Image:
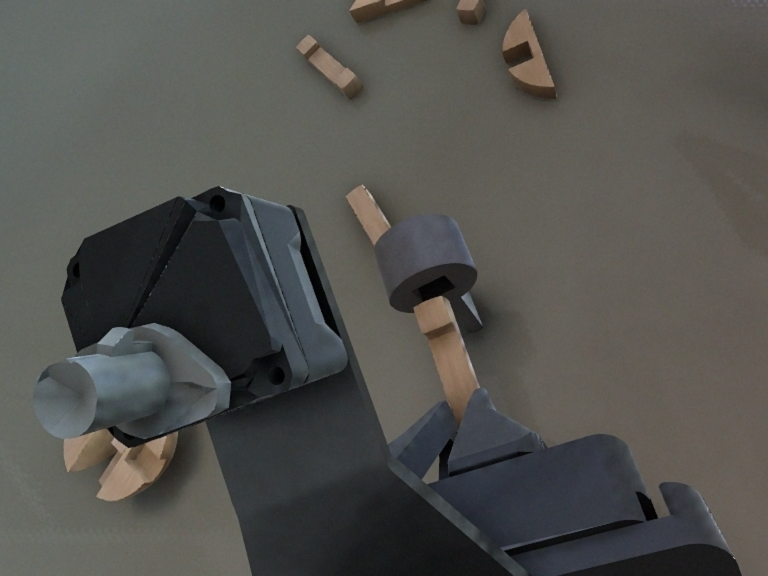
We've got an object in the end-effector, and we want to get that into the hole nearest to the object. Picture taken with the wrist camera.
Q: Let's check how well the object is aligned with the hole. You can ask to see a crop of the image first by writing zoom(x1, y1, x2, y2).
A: zoom(320, 240, 500, 420)
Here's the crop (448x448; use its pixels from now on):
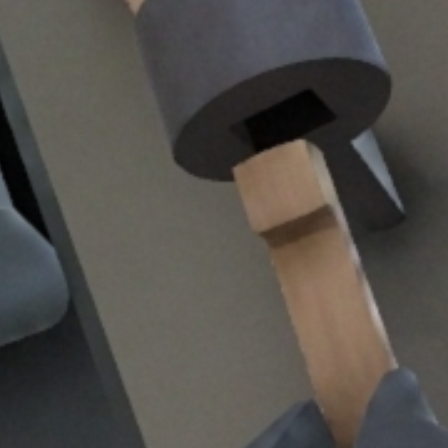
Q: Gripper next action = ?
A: Swing the object's rear end 7 degrees nearer to the camera, pivoting on its leading end. Move the object 2.7 mm to the right and 3.9 mm further from the camera. Then push it straight in.
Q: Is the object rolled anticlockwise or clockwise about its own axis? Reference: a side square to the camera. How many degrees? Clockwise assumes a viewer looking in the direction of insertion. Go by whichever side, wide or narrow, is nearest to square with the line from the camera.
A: 12 degrees anticlockwise
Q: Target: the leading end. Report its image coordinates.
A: [274, 152]
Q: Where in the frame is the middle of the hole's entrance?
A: [283, 123]
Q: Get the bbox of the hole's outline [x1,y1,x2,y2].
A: [226, 87, 338, 156]
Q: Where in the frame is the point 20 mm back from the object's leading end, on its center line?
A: [319, 281]
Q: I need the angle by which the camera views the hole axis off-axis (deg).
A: 63
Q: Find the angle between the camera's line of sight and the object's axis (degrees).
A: 72
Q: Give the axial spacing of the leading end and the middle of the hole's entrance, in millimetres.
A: 6.0
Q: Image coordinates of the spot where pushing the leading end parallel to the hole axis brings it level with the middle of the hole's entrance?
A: [262, 117]
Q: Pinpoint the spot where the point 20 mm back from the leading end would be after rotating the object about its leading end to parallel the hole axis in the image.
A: [319, 275]
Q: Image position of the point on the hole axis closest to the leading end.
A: [296, 157]
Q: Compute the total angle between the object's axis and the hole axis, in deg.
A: 7
